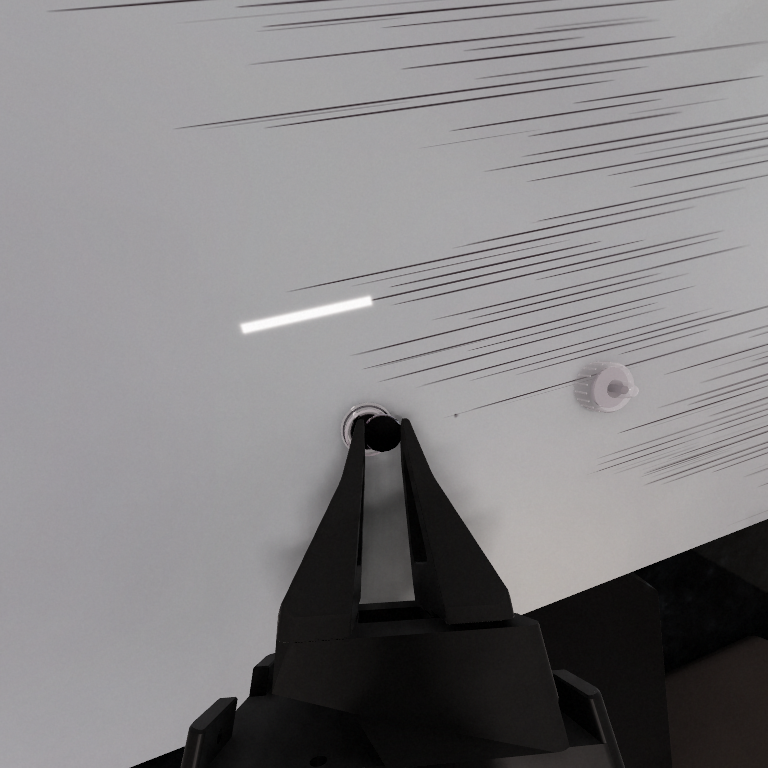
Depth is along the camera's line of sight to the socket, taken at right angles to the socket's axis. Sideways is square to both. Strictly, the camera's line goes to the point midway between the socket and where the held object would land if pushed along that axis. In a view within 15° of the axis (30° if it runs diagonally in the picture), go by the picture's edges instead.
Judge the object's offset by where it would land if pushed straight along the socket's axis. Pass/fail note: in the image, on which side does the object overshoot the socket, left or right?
Right
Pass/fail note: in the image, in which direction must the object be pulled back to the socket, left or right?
Left
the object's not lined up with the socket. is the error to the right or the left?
to the right
